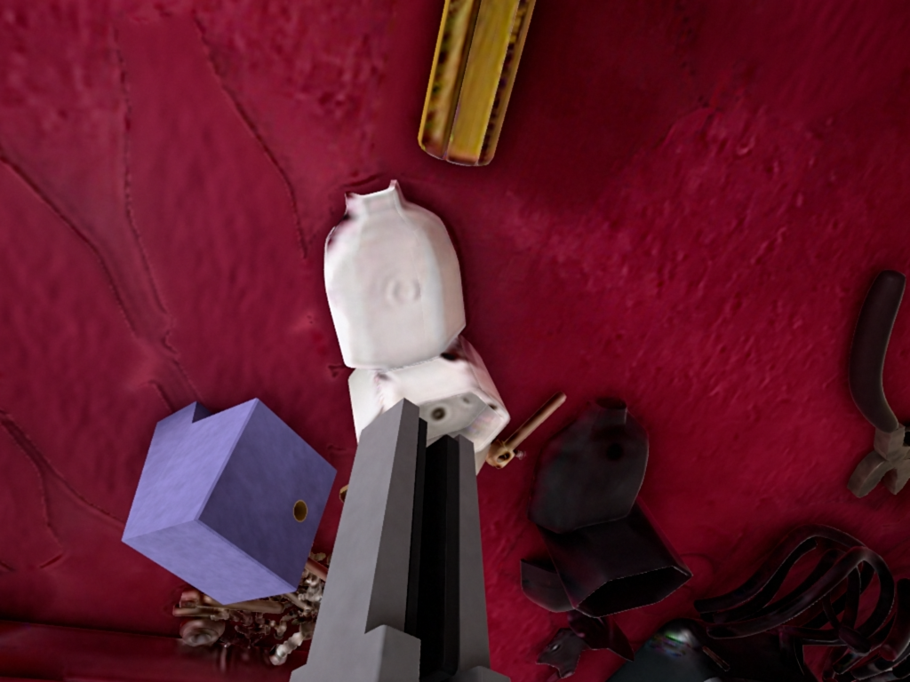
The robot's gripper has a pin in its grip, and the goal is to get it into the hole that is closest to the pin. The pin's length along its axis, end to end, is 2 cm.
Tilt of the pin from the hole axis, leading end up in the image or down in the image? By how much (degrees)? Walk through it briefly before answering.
Leading end at (343, 497)
10 mm back along its center line: (375, 478)
If it were straight, that would be at (379, 487)
The difference has a component of 9.1 px up in the image
At about 4.86 px/mm, that's 9.1 / 4.86 = 1.9 mm
Its rear end leans asin(1.9 / 10) = 11° that way, so its leading end points down in the image
Final answer: Down, 11 degrees

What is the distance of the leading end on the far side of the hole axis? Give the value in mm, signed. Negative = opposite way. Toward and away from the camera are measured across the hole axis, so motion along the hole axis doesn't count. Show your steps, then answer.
Leading end at (343, 497), hole at (300, 510)
Gap along the axis ≈ 19.1 mm
Pushed straight in, it lands at (279, 513)
Its miss has a component of 20.6 px towards the camera
Scale that way ≈ 3.15 px/mm
Offset = 20.6 / 3.15 = 6.5 mm
Final answer: -6.5
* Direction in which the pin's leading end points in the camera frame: [-0.75, 0.49, 0.43]
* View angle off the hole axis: 46 degrees
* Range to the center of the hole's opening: 15.4 cm
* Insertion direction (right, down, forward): [-0.84, 0.32, 0.43]
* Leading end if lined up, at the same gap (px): (362, 494)
